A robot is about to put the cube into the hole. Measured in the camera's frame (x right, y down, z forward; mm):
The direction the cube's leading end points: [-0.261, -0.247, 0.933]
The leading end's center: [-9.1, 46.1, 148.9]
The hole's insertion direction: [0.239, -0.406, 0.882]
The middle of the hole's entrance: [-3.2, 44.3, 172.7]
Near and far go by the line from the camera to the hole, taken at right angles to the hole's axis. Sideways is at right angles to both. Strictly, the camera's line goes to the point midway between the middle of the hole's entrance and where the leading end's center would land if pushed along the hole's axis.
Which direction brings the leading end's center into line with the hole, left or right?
Right
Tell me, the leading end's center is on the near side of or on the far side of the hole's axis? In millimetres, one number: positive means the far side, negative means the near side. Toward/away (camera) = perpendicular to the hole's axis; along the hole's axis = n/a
-8
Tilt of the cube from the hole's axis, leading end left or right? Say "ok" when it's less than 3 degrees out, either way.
Left
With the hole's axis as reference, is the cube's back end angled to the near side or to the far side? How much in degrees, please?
Near side, 20 degrees
